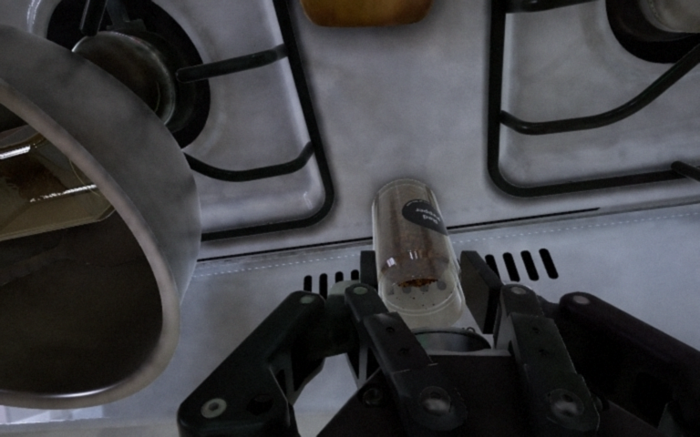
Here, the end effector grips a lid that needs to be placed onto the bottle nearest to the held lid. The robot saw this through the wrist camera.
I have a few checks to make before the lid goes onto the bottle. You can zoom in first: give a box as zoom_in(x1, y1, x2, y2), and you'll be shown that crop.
zoom_in(340, 247, 530, 437)
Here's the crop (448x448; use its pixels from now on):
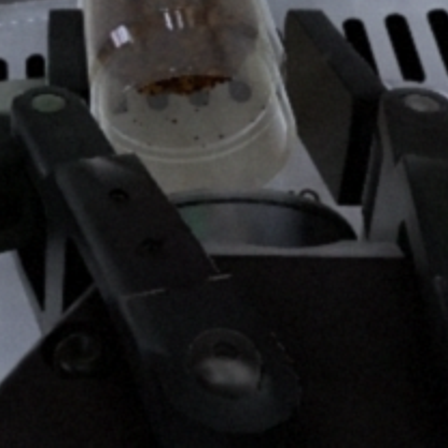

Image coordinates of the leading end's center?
x=213, y=254

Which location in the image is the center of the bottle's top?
x=193, y=143

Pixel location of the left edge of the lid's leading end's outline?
x=78, y=266

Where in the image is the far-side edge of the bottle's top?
x=205, y=209

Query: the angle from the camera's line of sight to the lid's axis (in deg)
65.3

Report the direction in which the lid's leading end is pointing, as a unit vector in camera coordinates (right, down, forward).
[0.02, -0.69, 0.73]

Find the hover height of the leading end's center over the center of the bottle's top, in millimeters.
25

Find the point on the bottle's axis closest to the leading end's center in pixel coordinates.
x=213, y=254

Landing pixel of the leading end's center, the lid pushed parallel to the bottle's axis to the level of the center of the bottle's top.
x=193, y=143

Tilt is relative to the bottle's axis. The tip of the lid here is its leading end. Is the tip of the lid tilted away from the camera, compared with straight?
No

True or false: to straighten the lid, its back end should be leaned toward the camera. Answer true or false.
true
